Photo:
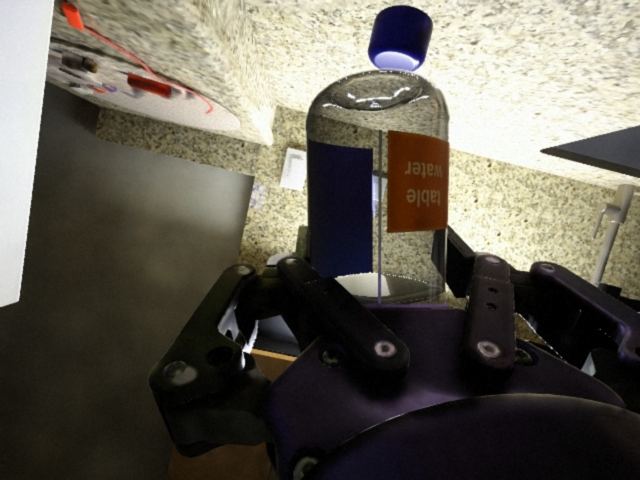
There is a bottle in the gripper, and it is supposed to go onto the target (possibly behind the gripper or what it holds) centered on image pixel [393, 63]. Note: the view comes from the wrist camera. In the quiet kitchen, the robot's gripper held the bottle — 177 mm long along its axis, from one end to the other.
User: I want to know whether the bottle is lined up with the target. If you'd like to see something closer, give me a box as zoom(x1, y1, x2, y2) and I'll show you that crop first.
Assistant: zoom(210, 0, 550, 340)
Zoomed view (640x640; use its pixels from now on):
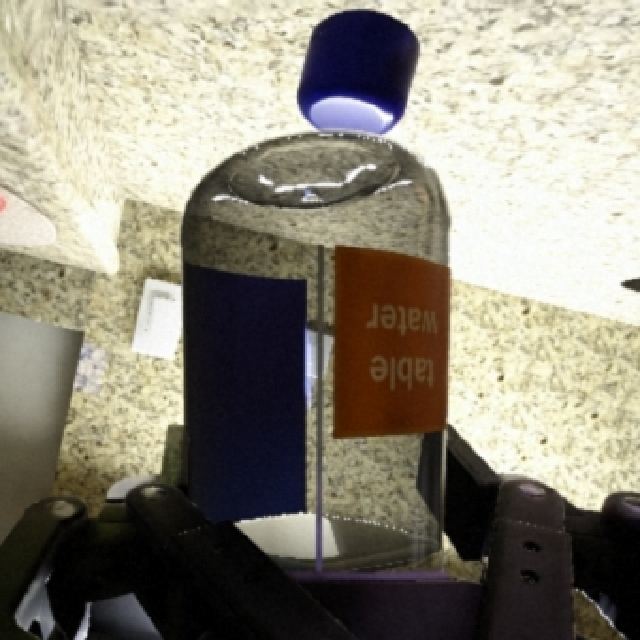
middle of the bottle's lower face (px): (310, 174)
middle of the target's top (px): (346, 119)
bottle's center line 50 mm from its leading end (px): (309, 366)
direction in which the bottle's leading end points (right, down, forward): [-0.01, -1.00, -0.10]
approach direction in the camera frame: [0.23, -0.97, -0.10]
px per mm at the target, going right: 3.5
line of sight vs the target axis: 63.8 degrees
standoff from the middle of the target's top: 22.2 mm
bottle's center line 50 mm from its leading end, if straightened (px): (265, 361)
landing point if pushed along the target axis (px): (332, 86)
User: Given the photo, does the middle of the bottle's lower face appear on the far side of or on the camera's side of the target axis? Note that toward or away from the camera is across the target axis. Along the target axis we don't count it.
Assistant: camera's side
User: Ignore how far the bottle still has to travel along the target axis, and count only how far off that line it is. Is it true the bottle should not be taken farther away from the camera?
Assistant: No
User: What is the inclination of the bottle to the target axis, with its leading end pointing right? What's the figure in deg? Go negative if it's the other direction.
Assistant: -13.7
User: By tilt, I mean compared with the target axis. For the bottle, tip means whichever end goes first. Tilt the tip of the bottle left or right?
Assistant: Right
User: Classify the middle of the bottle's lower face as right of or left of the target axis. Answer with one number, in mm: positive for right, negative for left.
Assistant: -5.8
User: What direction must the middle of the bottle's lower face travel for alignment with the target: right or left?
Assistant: right
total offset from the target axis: 16.0 mm
